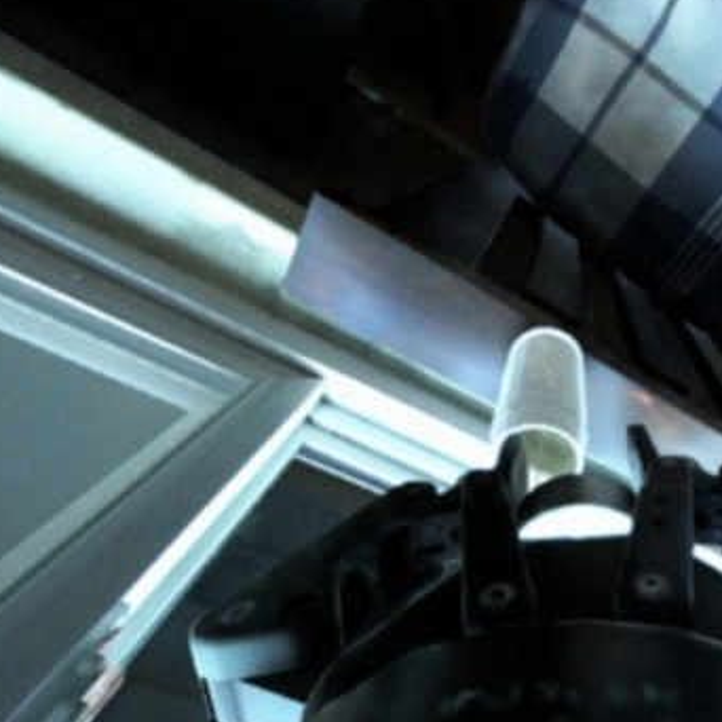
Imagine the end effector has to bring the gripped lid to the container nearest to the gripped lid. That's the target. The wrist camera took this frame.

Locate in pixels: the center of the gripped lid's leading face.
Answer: (580, 523)
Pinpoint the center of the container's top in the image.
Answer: (536, 461)
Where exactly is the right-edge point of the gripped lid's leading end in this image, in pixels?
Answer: (646, 525)
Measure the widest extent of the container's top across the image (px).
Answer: 93 px
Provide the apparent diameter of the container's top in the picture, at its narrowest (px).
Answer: 69 px
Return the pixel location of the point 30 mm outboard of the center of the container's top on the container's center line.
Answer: (531, 520)
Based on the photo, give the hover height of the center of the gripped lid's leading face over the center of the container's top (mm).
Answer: 35 mm
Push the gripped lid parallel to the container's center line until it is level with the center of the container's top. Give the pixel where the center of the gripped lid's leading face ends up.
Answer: (578, 452)
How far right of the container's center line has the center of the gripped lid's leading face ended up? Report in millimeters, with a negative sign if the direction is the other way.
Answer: 17
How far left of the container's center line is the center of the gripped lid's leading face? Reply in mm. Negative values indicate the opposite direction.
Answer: -17
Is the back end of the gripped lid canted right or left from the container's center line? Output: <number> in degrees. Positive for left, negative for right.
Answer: 0.1
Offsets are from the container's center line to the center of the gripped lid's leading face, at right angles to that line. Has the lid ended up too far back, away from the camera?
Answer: No
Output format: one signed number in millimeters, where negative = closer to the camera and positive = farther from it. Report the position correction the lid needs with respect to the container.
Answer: 5
